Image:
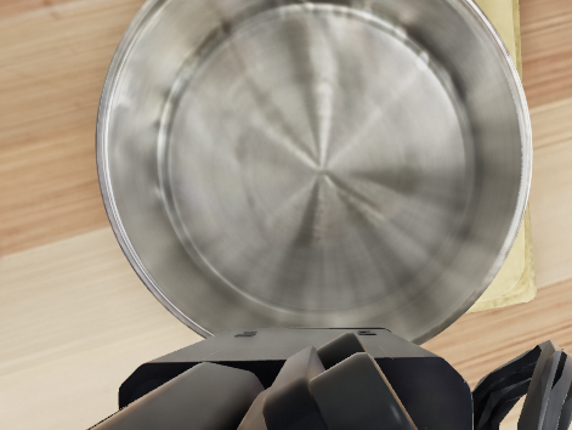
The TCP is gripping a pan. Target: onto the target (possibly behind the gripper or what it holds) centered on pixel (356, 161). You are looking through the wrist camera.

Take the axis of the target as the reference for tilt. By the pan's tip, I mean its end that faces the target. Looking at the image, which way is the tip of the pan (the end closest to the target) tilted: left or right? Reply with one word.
right

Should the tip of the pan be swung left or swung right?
It should be swung left.

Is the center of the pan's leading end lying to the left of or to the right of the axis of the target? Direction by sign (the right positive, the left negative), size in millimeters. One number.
-11.6

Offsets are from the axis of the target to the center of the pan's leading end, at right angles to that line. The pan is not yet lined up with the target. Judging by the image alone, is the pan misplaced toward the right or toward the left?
Toward the left

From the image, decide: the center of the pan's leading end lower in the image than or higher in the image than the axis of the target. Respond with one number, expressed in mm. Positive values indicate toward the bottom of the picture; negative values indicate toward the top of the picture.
1.8

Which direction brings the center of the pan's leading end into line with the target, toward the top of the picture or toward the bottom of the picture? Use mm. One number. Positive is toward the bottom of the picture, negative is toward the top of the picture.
-1.8

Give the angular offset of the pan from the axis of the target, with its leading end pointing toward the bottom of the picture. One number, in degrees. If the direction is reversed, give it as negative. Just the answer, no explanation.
4.3

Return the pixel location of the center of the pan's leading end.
(322, 168)

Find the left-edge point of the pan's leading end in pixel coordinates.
(160, 170)

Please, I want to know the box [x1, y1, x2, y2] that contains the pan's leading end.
[160, 1, 476, 323]

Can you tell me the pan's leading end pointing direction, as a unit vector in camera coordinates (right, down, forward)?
[-0.08, -0.15, 0.99]

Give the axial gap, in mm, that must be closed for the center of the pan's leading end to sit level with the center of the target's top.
Can't tell exactly from nearly end-on: roughly 9 to 28 mm. A side view would settle it.

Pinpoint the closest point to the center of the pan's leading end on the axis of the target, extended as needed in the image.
(363, 162)

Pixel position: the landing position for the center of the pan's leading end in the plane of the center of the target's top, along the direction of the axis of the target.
(319, 167)
